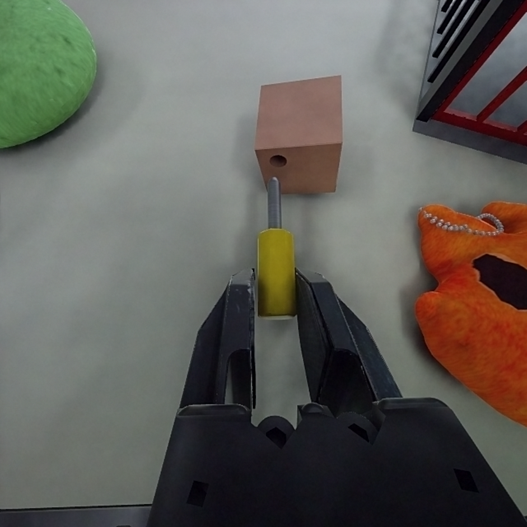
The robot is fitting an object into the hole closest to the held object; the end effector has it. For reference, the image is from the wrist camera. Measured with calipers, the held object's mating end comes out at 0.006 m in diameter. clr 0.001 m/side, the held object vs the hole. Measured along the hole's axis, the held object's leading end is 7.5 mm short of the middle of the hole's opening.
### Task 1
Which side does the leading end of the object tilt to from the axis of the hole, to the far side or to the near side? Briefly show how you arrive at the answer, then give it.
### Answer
Leading end at [273, 179]
50 mm back along its center line: [276, 286]
If it were straight, that would be at [265, 287]
The difference has a component of 0.8 px to the near side
At about 0.53 px/mm, that's 0.8 / 0.53 = 1.5 mm
Its rear end leans asin(1.5 / 50) = 2° that way, so its leading end points to the far side
Answer: far side
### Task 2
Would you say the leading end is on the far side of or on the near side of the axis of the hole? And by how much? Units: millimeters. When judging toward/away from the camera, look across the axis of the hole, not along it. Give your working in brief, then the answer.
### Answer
Leading end at [273, 179], hole at [278, 161]
Gap along the axis ≈ 7.5 mm
Pushed straight in, it lands at [274, 165]
Its miss has a component of 4.5 px to the far side
Scale that way ≈ 1.5 px/mm
Offset = 4.5 / 1.5 = 3.0 mm
Answer: far side, 3.0 mm
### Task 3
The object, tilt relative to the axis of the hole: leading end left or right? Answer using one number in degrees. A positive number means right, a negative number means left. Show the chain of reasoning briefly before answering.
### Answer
Leading end at [273, 179]
50 mm back along its center line: [276, 286]
If it were straight, that would be at [265, 287]
The difference has a component of 10.5 px right
At about 2.55 px/mm, that's 10.5 / 2.55 = 4.1 mm
Its rear end leans asin(4.1 / 50) = 5° that way, so its leading end points left
Answer: -5
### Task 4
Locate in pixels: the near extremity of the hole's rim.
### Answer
[278, 155]
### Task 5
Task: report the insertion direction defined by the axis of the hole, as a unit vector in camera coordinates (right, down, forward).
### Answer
[0.08, -0.95, 0.30]
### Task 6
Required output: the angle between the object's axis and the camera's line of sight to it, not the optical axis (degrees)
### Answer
52 degrees
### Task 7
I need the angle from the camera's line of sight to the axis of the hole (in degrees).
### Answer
50 degrees
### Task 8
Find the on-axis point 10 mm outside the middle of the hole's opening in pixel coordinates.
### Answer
[276, 180]
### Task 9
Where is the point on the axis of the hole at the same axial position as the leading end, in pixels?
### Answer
[277, 175]
